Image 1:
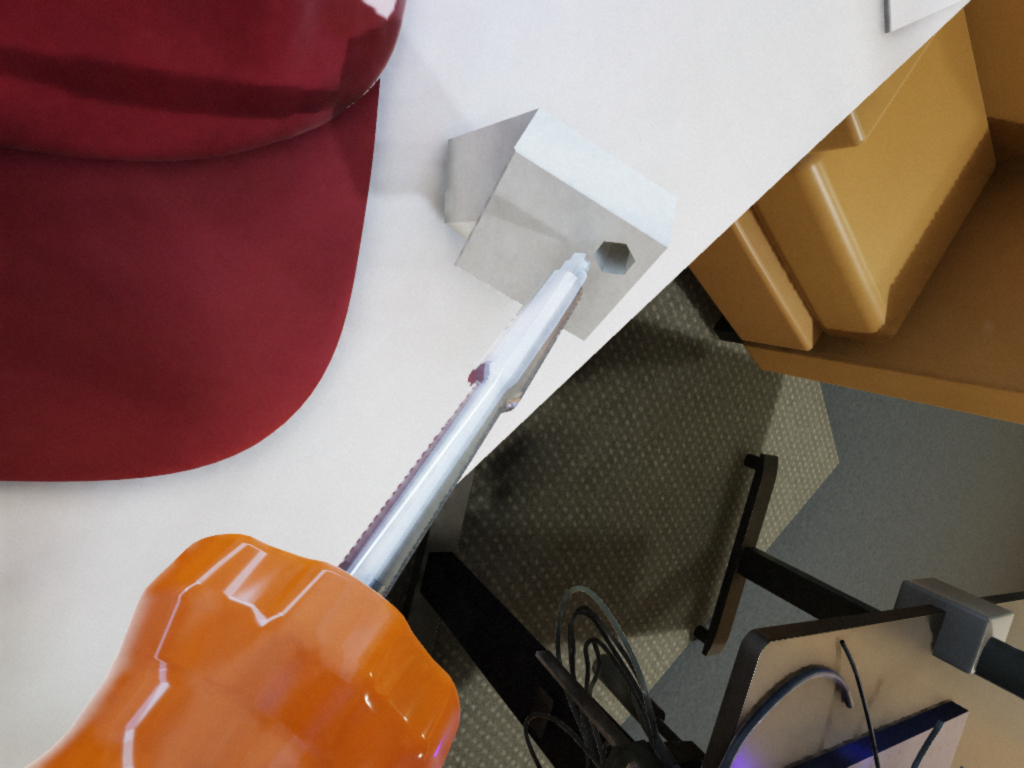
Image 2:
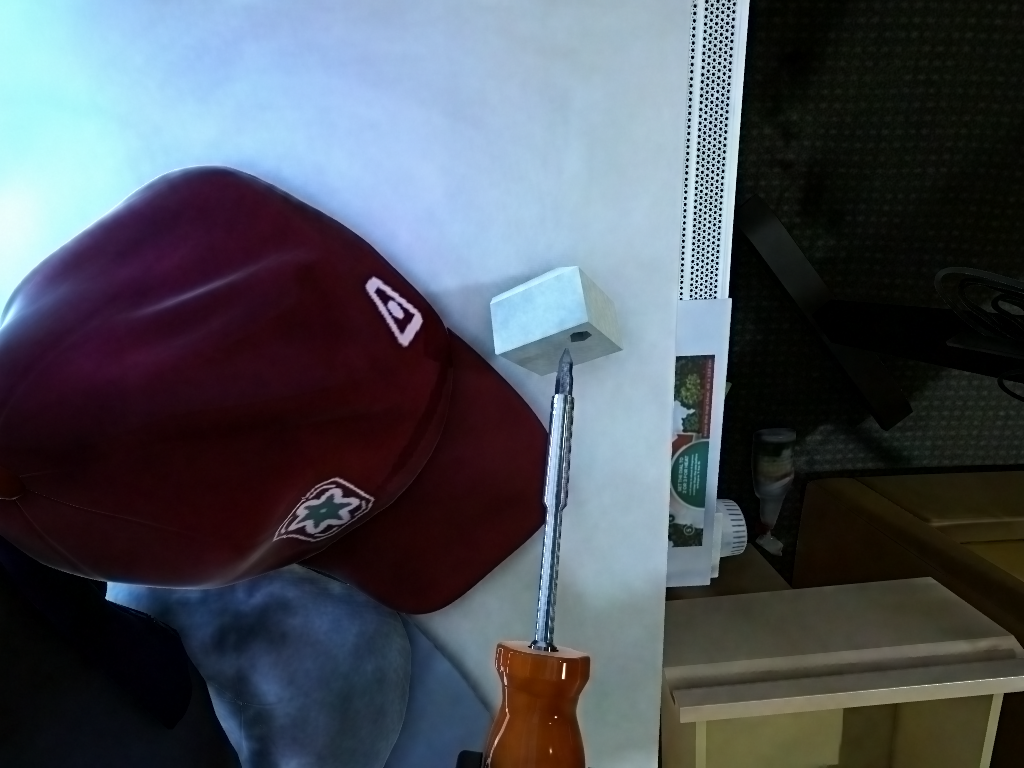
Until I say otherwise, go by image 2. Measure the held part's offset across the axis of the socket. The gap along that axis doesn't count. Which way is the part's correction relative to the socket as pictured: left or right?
Right
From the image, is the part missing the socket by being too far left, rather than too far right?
Yes
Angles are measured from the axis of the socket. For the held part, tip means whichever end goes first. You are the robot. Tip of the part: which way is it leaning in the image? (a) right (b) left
a
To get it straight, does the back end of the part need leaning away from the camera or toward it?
Away from the camera
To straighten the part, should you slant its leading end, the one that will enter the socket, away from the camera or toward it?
toward
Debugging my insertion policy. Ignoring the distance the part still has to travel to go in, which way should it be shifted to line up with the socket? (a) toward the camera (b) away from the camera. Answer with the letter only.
a
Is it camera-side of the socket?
No.
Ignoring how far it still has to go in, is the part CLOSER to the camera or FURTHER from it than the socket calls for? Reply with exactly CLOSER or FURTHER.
FURTHER
